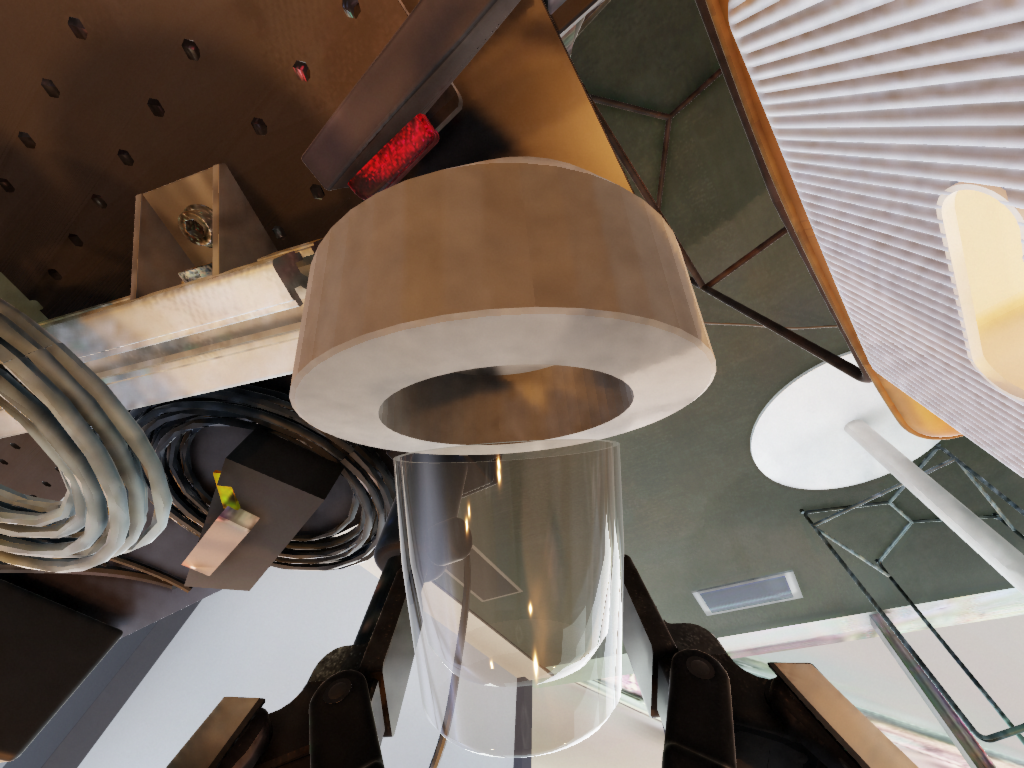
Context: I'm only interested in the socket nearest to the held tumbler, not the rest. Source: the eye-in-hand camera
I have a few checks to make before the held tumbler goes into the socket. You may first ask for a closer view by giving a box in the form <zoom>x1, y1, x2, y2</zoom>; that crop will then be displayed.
<zoom>260, 230, 770, 740</zoom>
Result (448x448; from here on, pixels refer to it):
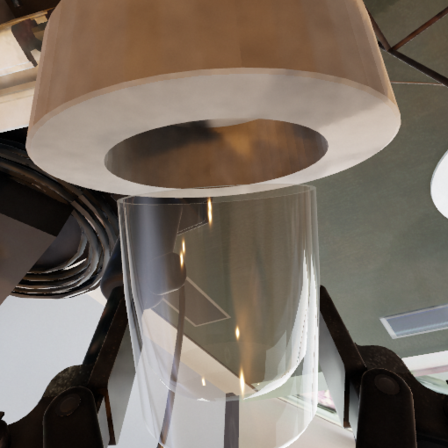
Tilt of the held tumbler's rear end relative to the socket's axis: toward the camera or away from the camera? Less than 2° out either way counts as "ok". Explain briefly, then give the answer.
Leading end at [217, 196]
50 mm back along its center line: [226, 336]
If it were straight, that would be at [227, 341]
The difference has a component of 3.6 px away from the camera
At about 0.62 px/mm, that's 3.6 / 0.62 = 5.8 mm
Its rear end leans asin(5.8 / 50) = 7° that way, so its leading end points toward the camera
Answer: away
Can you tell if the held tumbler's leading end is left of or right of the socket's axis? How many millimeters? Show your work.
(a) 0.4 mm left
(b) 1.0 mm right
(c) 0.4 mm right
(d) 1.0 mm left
Leading end at [217, 196], socket at [217, 164]
Gap along the axis ≈ 9.5 mm
Pushed straight in, it lands at [215, 173]
Its miss has a component of 2.6 px left
Scale that way ≈ 2.53 px/mm
Offset = 2.6 / 2.53 = 1.0 mm
Answer: d
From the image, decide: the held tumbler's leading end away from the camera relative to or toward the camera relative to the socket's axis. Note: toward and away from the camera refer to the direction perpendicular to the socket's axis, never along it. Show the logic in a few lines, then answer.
Leading end at [217, 196], socket at [217, 164]
Gap along the axis ≈ 9.5 mm
Pushed straight in, it lands at [215, 173]
Its miss has a component of 9.4 px away from the camera
Scale that way ≈ 0.7 px/mm
Offset = 9.4 / 0.7 = 13.4 mm
Answer: away
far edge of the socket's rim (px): [219, 187]
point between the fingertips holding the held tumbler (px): [224, 302]
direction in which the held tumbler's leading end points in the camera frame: [-0.07, -0.96, 0.26]
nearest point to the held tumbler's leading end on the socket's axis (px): [219, 189]
